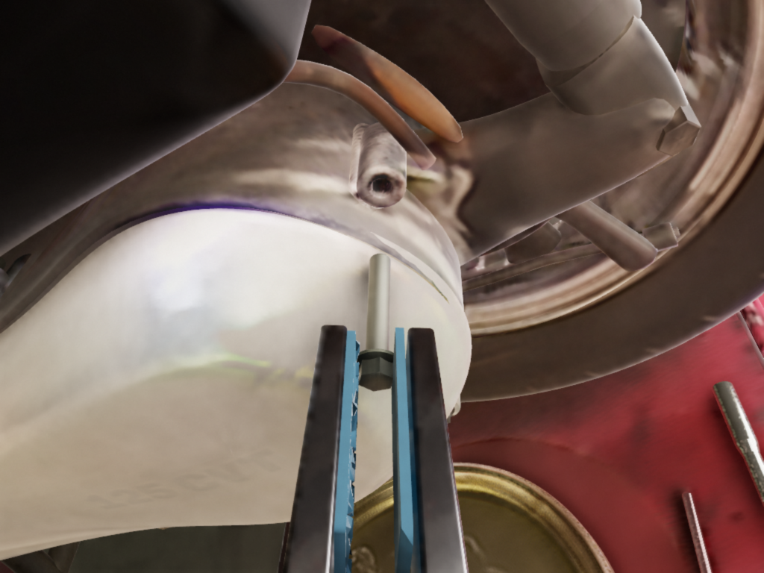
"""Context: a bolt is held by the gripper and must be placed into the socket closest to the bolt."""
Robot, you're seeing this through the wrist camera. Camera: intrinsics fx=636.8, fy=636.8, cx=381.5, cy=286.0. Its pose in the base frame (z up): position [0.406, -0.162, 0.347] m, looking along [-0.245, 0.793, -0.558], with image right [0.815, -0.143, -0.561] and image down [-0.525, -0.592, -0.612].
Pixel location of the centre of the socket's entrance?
(381, 188)

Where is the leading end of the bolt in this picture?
(380, 259)

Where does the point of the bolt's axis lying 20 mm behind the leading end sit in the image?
(378, 316)

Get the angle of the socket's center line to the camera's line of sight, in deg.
35

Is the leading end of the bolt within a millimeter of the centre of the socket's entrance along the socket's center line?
no

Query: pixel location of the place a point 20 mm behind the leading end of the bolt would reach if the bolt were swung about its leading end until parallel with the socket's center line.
(376, 310)

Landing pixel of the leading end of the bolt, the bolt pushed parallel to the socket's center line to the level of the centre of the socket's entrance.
(383, 211)

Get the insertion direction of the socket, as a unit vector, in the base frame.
[0.23, 0.97, 0.00]

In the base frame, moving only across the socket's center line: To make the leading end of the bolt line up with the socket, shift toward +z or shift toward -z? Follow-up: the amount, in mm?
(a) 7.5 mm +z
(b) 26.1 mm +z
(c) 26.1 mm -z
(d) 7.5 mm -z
a

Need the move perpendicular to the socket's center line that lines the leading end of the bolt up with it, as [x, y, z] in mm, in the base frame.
[4.1, -0.9, 7.5]

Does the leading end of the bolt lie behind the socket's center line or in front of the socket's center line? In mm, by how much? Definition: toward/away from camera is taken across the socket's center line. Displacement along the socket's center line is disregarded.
8.5 mm behind

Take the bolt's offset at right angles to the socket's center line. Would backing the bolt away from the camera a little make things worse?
Yes

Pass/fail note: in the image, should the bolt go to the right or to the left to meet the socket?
To the left

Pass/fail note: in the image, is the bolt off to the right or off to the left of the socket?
Off to the right

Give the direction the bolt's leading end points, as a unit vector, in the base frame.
[0.27, 0.96, 0.11]

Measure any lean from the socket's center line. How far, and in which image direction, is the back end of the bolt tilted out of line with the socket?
2° to the right

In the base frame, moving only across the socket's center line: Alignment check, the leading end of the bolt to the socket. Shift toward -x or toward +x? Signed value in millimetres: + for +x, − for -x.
+4.1

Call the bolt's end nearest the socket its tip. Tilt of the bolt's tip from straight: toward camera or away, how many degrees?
Toward, 7°

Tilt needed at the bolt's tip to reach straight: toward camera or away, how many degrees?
Away, 7°

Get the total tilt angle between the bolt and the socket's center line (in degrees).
7
